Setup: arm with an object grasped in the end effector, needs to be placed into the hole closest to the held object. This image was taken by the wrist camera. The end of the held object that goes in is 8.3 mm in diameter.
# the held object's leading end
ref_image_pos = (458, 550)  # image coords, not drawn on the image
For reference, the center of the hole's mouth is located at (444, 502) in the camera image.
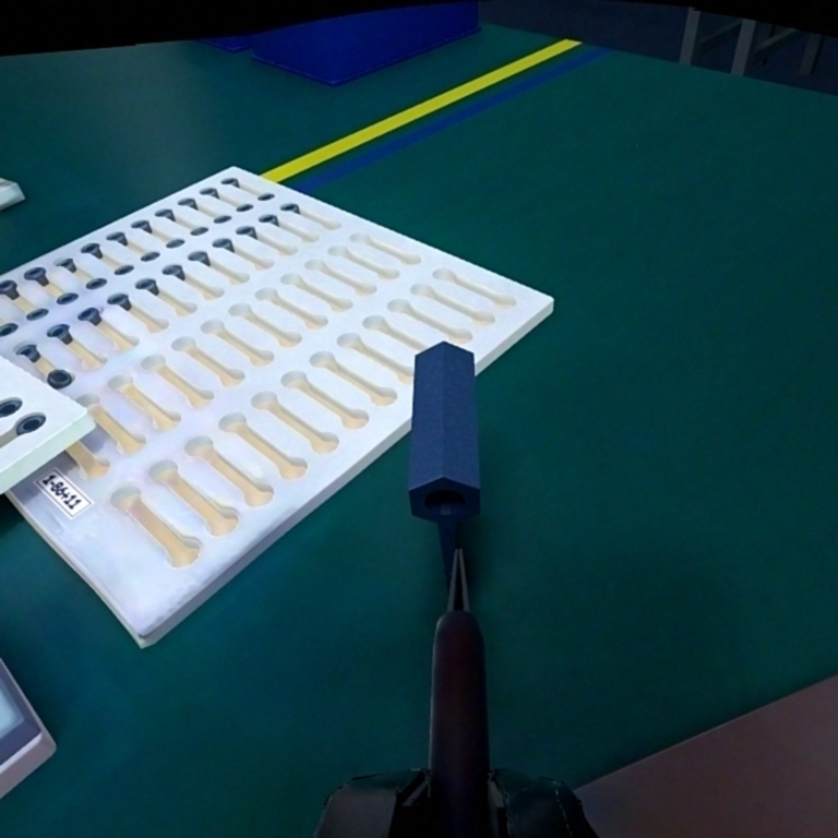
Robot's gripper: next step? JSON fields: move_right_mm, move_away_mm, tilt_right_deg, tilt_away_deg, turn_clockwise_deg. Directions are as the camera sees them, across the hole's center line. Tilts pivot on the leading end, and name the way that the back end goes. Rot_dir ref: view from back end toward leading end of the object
{"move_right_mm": -3.0, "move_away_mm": 0.6, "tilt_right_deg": 1, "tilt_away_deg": 20, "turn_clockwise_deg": 0}
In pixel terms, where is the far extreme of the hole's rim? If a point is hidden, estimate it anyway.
(445, 514)
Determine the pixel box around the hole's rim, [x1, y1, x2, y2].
[424, 489, 465, 514]
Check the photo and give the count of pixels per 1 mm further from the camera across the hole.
2.7
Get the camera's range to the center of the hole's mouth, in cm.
15.4 cm
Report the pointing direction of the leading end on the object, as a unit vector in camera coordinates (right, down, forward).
[0.05, -0.43, 0.90]
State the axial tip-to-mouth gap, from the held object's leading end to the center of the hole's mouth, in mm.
13.2 mm
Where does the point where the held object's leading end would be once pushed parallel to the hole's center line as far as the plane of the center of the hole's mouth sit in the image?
(458, 500)
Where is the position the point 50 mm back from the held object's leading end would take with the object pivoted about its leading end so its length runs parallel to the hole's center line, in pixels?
(462, 815)
